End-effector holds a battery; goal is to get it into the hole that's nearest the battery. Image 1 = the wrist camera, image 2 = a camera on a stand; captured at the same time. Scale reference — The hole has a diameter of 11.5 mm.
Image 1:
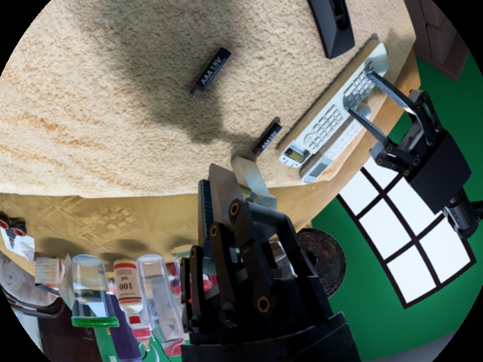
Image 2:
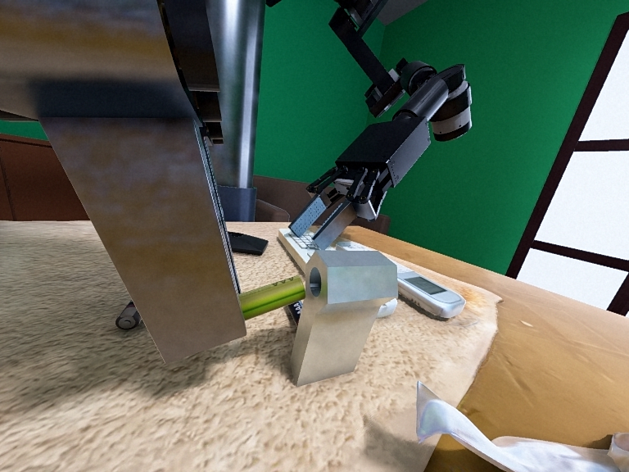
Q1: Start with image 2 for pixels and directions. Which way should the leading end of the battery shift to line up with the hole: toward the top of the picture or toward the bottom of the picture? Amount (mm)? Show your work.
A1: Leading end at [302, 286], hole at [315, 281]
Gap along the axis ≈ 2.5 mm
Pushed straight in, it lands at [307, 286]
Its miss has a component of 3.9 px toward the bottom of the picture
Scale that way ≈ 2.49 px/mm
Offset = 3.9 / 2.49 = 1.6 mm
Answer: Up, 1.6 mm
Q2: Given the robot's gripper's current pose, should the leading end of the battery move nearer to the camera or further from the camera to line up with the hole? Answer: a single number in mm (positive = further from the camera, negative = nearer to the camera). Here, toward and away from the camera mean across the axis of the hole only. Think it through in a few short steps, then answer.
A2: Image 2: leading end at [302, 286], hole at [315, 281]
Image 1: leading end at [248, 193], hole at [248, 201]
Let g be the gap along the axis, d the offset away from image 2's camera, and s the offset downward in image 2
s ≈ 1.6 mm
In image 2 it looks 5.6 mm out along the axis: 0.92 g + 0.4 d = 5.6
In image 1 it looks -8.4 mm across the axis (down is positive): -0.96 d - 0.27 s = -8.4
Solving: g = 2.5 mm, d = 8.3 mm
Answer: -8.3
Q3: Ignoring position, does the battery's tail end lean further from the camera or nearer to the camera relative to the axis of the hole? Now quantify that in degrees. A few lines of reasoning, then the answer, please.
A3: If it were straight, the battery would be seen about 70° from end-on
It's seen about 78° from end-on
Its tail end leans 78 - 70 = 8° further from the camera, so its leading end points nearer to the camera
Answer: Further, 8°
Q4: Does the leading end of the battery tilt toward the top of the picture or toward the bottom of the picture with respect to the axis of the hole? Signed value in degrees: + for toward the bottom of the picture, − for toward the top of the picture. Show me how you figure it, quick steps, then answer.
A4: Leading end at [302, 286]
20 mm back along its center line: [254, 302]
If it were straight, that would be at [253, 289]
The difference has a component of 13.6 px toward the bottom of the picture
At about 2.67 px/mm, that's 13.6 / 2.67 = 5.1 mm
Its tail end leans asin(5.1 / 20) = 15° that way, so its leading end points toward the top of the picture
Answer: -15
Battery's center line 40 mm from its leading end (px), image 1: [212, 177]
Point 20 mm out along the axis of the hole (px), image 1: [233, 199]
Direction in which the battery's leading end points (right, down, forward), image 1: [0.80, 0.36, 0.47]
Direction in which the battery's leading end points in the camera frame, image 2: [0.91, -0.24, 0.33]
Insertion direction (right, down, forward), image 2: [0.92, 0.04, 0.40]
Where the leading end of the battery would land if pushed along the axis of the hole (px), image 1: [250, 193]
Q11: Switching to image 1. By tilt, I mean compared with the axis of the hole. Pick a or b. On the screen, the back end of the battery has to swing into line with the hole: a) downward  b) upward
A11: a
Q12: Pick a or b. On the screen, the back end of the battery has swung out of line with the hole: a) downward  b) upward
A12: b
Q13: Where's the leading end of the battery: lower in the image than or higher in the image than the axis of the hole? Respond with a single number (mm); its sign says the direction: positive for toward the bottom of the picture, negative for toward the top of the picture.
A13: -8.4
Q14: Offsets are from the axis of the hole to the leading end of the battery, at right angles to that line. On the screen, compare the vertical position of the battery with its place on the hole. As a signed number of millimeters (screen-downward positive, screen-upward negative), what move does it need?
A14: +8.4 mm
